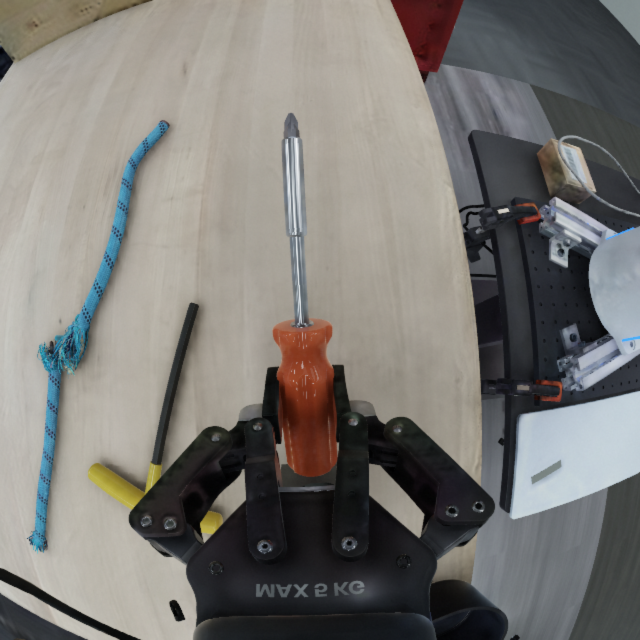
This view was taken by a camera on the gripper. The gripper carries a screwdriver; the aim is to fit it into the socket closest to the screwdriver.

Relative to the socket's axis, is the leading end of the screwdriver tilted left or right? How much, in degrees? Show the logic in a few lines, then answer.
Leading end at (312, 464)
50 mm back along its center line: (306, 390)
If it were straight, that would be at (305, 390)
The difference has a component of 1.8 px right
At about 1.91 px/mm, that's 1.8 / 1.91 = 0.9 mm
Its tail end leans asin(0.9 / 50) = 1° that way, so its leading end points left
Answer: 1 degree left

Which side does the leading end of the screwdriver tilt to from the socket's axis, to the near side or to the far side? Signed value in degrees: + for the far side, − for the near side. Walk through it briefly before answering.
Leading end at (312, 464)
50 mm back along its center line: (306, 390)
If it were straight, that would be at (305, 390)
The difference has a component of 0.1 px to the far side
At about 0.84 px/mm, that's 0.1 / 0.84 = 0.1 mm
Its tail end leans asin(0.1 / 50) = 0° that way
Answer: 0

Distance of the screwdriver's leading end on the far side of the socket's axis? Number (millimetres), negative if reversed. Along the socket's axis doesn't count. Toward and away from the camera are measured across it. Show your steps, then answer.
Leading end at (312, 464), socket at (318, 499)
Gap along the axis ≈ 10.8 mm
Pushed straight in, it lands at (314, 477)
Its miss has a component of 22.6 px to the far side
Scale that way ≈ 1.13 px/mm
Offset = 22.6 / 1.13 = 20.0 mm
Answer: 20.0

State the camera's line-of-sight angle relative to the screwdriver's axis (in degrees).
51

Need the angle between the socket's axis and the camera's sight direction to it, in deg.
45
